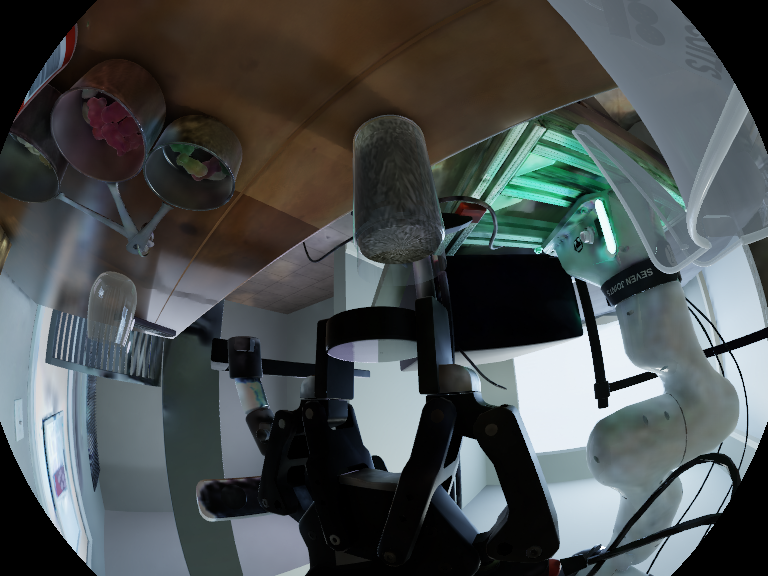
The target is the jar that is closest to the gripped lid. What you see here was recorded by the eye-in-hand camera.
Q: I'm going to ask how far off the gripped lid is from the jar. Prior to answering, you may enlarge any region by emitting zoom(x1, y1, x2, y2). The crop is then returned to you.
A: zoom(260, 140, 510, 390)
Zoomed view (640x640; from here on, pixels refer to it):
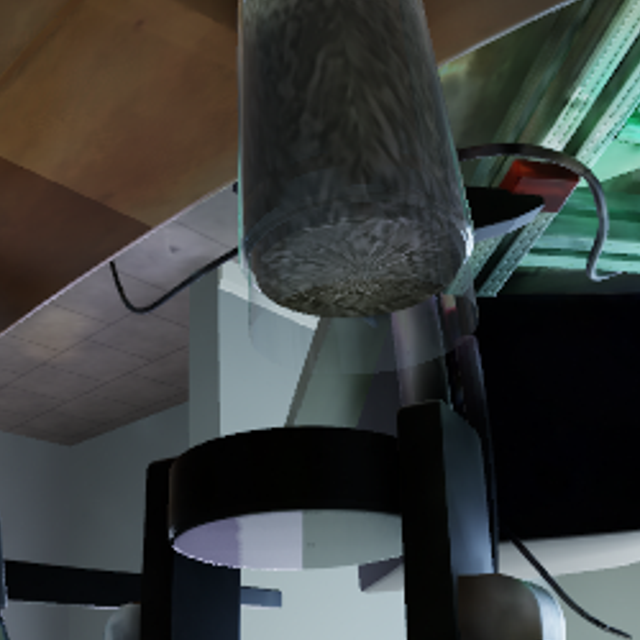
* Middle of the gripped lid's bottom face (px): (300, 475)
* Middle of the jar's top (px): (359, 273)
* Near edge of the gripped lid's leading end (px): (289, 425)
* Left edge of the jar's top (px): (255, 281)
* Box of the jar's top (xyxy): [255, 215, 462, 318]
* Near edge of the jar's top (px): (359, 216)
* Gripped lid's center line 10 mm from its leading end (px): (302, 531)
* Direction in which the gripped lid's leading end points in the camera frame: [-0.04, -0.89, 0.45]
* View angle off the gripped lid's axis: 71 deg
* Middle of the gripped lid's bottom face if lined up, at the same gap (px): (377, 460)
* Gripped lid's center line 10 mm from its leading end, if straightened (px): (303, 532)
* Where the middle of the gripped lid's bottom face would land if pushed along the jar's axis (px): (290, 295)

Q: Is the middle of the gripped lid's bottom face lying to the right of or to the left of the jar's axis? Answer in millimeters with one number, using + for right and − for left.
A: -13.0

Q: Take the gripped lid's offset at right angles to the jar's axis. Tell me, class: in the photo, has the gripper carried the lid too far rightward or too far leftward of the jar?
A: It has carried it too far leftward.

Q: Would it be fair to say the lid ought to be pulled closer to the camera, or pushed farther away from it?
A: pulled

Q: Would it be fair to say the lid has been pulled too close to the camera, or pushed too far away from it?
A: pushed

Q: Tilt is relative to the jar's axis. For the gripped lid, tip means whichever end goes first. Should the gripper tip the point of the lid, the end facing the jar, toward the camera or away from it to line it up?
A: Toward the camera

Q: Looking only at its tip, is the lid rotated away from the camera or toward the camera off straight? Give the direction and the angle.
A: Away from the camera, 6°
